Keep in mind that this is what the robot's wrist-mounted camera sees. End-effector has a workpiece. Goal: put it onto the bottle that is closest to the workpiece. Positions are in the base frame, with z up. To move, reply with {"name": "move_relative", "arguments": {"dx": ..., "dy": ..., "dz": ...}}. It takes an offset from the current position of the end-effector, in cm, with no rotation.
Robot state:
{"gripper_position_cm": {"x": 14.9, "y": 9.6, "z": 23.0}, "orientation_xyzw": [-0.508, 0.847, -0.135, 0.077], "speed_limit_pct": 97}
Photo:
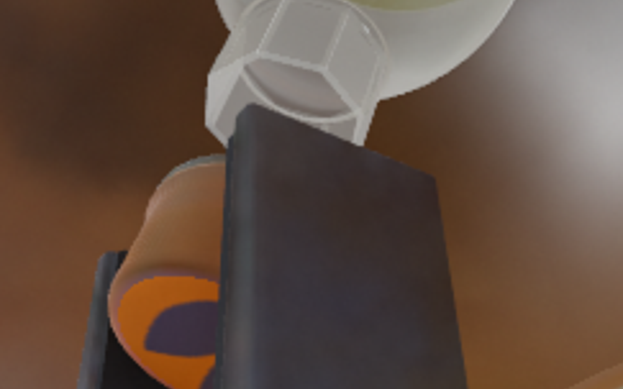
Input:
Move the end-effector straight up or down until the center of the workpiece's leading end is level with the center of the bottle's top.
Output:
{"name": "move_relative", "arguments": {"dx": 0.0, "dy": 0.0, "dz": -2.5}}
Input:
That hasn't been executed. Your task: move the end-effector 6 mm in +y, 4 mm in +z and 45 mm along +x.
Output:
{"name": "move_relative", "arguments": {"dx": 4.5, "dy": 0.6, "dz": 0.4}}
